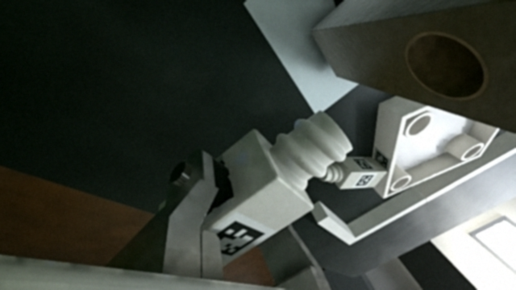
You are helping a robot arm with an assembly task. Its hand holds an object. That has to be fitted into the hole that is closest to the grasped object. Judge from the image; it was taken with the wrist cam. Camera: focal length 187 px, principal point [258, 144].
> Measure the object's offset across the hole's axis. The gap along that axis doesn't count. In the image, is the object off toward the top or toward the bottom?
Top
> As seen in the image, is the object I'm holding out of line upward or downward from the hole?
upward
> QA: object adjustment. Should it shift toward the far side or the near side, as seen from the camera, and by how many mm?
Far side, 3 mm
